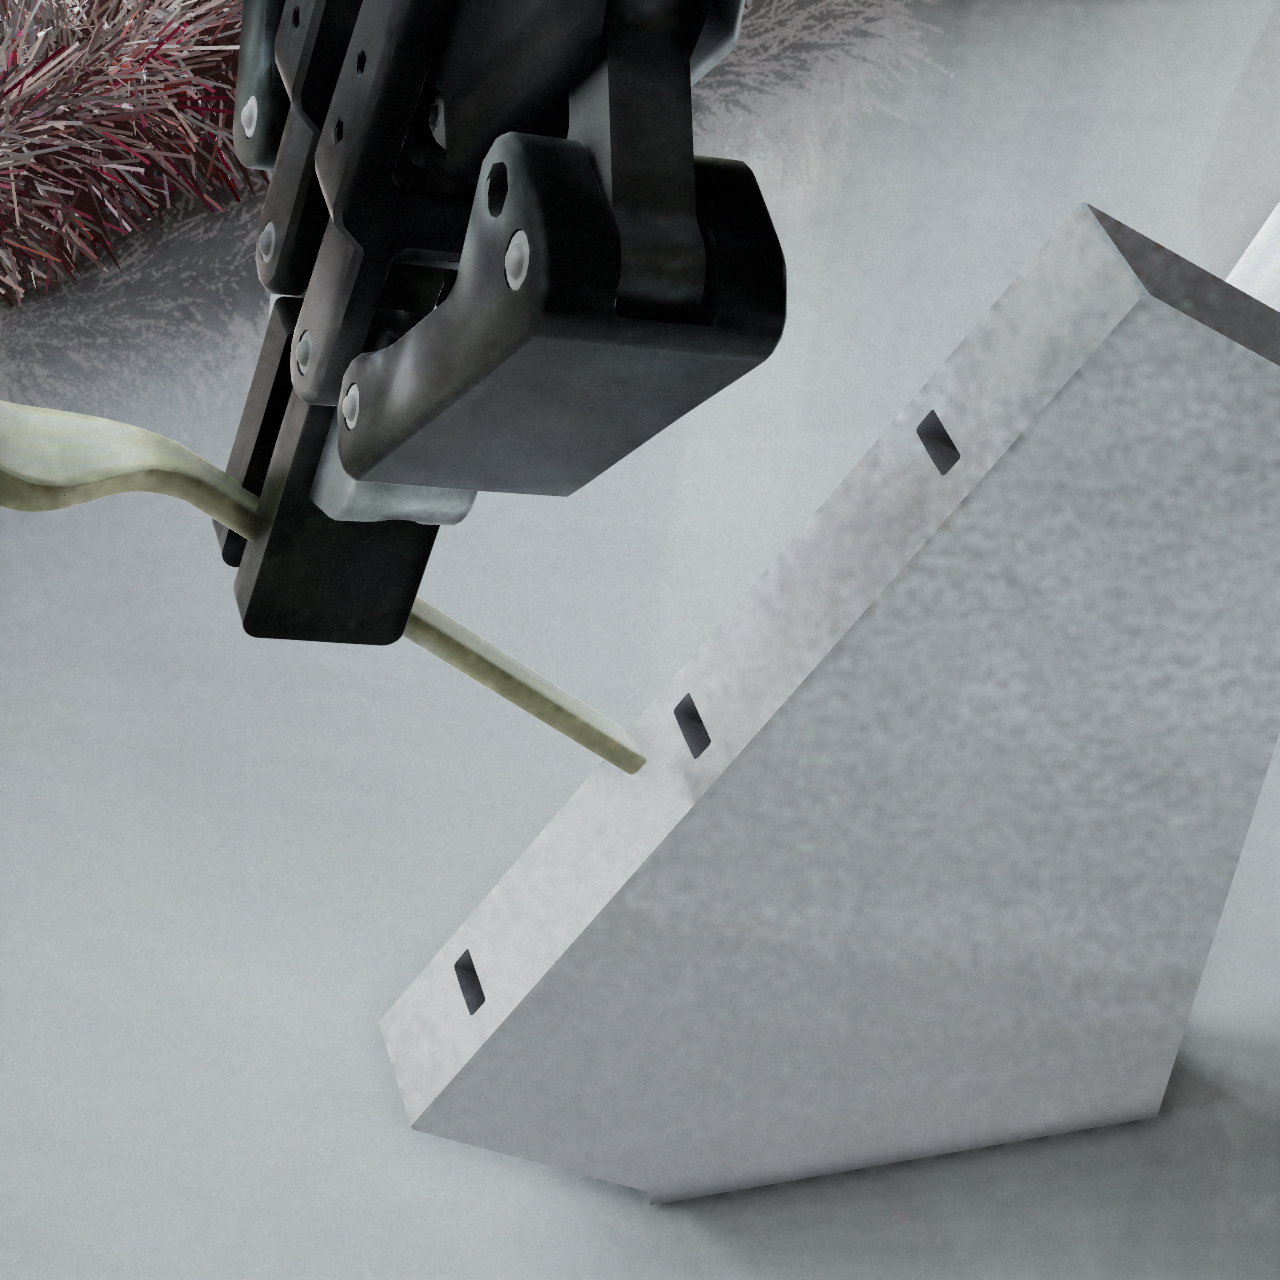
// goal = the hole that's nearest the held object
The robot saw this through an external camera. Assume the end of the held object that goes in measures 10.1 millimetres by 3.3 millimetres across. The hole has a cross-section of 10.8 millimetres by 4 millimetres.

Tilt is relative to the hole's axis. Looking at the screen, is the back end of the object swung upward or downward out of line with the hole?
upward
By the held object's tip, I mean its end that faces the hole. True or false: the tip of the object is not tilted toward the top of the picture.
True
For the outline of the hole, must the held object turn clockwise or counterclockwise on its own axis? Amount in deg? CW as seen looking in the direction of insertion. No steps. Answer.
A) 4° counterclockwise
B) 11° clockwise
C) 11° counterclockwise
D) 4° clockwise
B
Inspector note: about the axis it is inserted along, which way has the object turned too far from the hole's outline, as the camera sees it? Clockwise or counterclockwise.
counterclockwise
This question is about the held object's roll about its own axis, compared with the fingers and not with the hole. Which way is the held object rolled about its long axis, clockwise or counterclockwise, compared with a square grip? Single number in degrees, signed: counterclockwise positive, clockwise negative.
12
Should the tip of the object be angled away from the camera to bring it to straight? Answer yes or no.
no
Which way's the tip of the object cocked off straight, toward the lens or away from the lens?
Away
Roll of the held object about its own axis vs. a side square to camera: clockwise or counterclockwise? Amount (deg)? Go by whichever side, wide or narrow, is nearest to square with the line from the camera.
14° clockwise
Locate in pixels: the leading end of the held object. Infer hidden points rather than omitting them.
(627, 752)
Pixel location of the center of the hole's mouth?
(691, 726)
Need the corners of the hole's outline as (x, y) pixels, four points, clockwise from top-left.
(688, 691), (711, 742), (694, 761), (672, 710)
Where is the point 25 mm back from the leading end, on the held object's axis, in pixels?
(508, 677)
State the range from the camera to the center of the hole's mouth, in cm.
44.6 cm
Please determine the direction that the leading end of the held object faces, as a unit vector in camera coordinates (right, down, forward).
[0.64, 0.42, 0.64]
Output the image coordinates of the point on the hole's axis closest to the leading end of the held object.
(639, 706)
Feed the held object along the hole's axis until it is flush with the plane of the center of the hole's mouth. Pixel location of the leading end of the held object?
(680, 771)
